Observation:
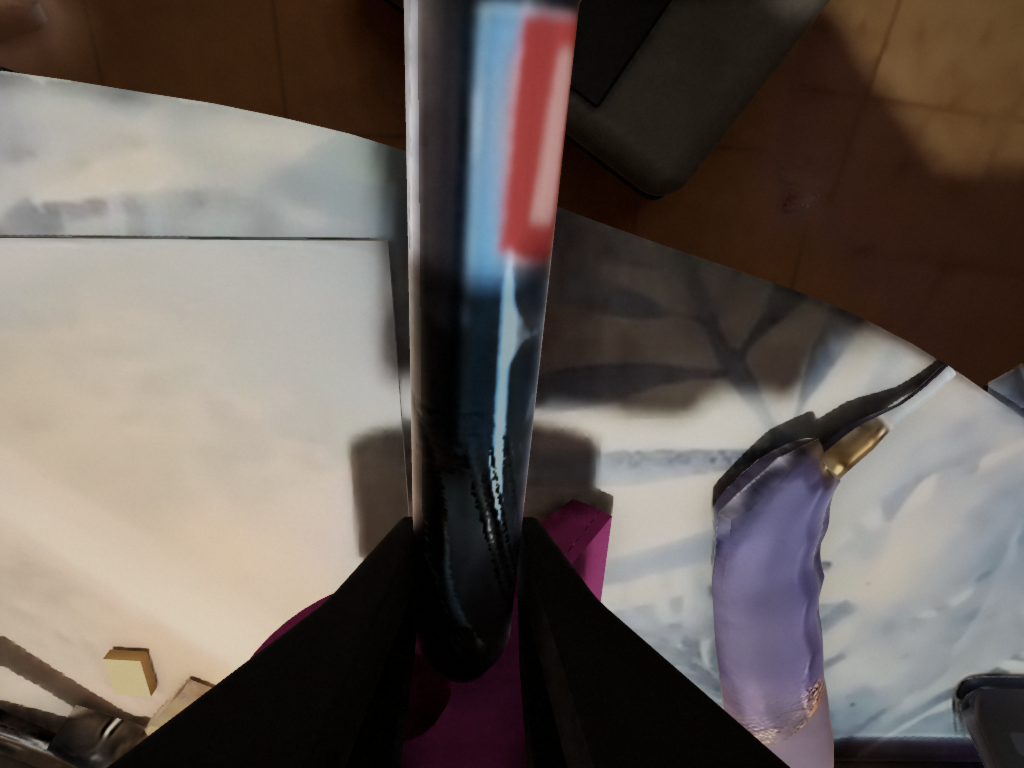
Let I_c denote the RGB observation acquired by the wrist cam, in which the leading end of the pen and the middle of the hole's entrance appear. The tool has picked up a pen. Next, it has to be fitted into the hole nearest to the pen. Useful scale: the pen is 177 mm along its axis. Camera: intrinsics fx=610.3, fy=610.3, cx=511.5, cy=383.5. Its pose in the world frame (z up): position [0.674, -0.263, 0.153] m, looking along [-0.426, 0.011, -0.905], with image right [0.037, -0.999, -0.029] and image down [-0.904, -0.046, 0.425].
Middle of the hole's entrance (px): (401, 693)
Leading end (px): (461, 649)
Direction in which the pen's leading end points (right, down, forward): [-0.05, 0.89, 0.46]
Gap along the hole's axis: 1.20 cm
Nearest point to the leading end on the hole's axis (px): (398, 650)
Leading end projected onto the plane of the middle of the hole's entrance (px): (461, 692)

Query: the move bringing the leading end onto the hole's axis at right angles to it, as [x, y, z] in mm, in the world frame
[0.0, 11.8, 1.0]

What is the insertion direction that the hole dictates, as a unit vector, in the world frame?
[-1.00, 0.00, 0.00]

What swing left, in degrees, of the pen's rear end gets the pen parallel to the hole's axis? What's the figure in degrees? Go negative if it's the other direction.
1

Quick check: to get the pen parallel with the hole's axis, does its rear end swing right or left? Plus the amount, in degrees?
1° left

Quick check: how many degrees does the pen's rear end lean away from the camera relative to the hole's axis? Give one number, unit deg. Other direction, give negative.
-2

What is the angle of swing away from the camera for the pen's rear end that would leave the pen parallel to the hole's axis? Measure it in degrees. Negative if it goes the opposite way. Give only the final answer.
2
